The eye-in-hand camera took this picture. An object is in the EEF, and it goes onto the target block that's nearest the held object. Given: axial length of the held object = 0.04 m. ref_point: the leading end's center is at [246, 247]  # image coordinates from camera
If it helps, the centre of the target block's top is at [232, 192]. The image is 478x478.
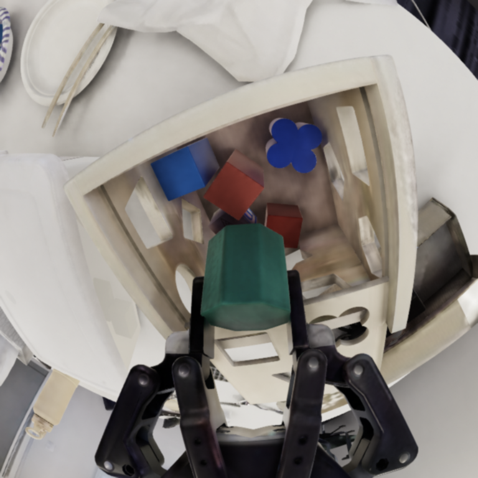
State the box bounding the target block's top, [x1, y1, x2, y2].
[202, 161, 265, 221]
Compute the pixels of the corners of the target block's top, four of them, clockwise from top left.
[226, 161], [265, 187], [238, 221], [202, 197]
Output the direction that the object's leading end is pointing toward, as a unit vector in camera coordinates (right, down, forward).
[0.02, -0.79, 0.62]
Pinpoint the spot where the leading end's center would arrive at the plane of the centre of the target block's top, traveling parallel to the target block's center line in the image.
[249, 217]
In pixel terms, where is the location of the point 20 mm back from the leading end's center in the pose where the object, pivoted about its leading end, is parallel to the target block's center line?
[244, 270]
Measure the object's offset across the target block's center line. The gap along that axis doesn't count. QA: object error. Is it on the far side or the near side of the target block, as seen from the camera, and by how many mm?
Far side, 14.6 mm
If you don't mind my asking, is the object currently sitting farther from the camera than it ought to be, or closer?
farther
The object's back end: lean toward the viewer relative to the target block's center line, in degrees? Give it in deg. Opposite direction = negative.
-21
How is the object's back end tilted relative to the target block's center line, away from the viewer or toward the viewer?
Away
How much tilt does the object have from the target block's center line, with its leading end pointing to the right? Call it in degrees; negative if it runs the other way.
-8
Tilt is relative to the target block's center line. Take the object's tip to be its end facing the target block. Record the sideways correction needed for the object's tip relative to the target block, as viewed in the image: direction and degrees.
Right, 8°
